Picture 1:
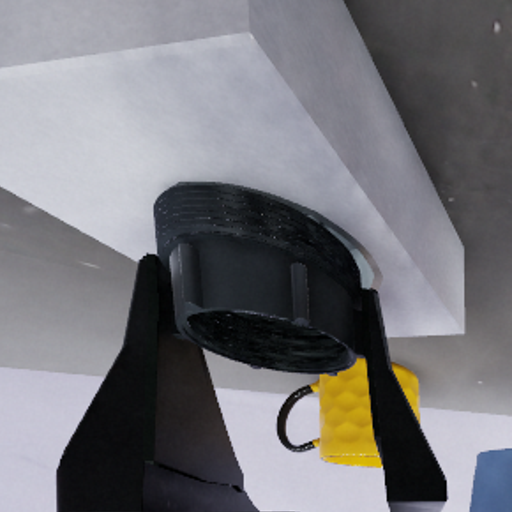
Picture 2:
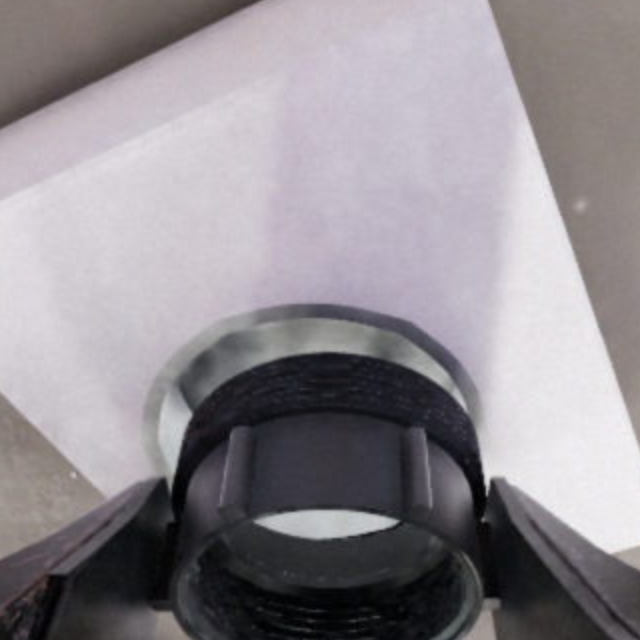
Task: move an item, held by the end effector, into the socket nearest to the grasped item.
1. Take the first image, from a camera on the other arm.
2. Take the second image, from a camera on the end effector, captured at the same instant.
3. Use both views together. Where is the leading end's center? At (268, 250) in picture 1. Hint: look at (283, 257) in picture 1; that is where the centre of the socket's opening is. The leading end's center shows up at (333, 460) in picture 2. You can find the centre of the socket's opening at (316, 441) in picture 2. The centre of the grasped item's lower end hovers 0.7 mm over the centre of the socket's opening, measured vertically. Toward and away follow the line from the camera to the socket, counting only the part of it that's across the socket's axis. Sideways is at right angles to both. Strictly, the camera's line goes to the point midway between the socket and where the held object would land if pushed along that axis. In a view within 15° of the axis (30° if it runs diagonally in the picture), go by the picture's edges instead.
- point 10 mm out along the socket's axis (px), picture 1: (284, 287)
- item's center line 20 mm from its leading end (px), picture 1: (272, 310)
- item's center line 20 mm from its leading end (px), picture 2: (331, 545)
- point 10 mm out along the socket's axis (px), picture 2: (315, 481)
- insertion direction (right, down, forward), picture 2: [-0.04, -0.63, 0.77]
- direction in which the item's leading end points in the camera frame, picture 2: [-0.02, -0.65, 0.76]
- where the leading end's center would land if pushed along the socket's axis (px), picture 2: (333, 457)
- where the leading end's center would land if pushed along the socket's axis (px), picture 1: (268, 248)
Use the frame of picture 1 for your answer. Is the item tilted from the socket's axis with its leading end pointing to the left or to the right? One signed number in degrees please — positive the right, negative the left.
-1
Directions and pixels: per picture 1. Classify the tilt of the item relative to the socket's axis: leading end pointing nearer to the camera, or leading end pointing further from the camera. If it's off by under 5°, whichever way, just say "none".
none
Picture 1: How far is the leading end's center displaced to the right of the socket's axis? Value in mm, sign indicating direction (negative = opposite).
-4
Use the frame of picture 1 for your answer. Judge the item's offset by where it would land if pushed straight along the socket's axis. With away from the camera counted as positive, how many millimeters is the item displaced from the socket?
-3 mm
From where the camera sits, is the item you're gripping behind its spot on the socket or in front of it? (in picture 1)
In front
